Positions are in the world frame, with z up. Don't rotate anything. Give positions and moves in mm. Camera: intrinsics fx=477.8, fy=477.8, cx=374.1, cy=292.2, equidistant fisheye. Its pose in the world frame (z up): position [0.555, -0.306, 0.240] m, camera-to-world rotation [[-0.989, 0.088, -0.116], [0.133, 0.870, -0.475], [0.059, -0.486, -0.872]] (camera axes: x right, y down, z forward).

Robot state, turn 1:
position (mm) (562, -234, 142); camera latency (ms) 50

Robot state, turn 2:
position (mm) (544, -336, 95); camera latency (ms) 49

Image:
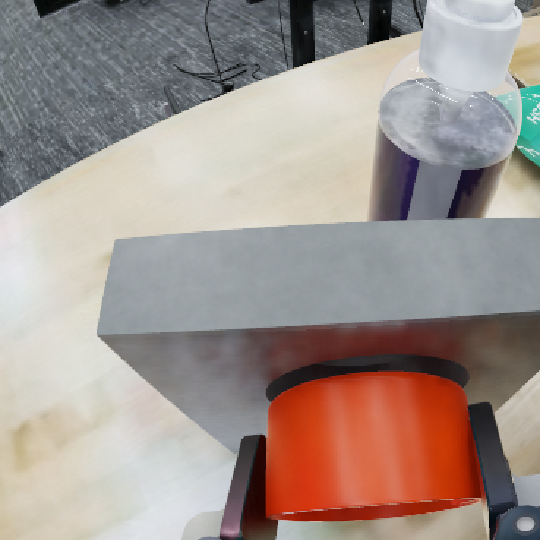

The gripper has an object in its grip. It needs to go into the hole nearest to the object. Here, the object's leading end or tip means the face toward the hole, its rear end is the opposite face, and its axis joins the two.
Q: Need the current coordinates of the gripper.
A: (544, -336, 95)
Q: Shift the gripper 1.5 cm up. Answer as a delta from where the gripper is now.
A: (0, 0, 15)
